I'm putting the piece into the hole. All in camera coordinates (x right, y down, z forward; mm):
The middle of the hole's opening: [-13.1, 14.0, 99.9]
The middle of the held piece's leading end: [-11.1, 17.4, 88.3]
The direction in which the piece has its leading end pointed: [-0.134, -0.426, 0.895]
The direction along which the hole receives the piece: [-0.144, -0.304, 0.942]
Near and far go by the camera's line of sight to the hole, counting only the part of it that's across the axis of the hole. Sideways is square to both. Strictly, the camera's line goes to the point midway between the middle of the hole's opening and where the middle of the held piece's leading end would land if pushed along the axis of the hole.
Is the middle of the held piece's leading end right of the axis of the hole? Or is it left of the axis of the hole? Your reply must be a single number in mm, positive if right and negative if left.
0.3
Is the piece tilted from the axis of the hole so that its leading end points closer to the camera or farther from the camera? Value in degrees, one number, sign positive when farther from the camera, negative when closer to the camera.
-7.5
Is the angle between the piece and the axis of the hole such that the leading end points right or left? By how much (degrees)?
0.5° right
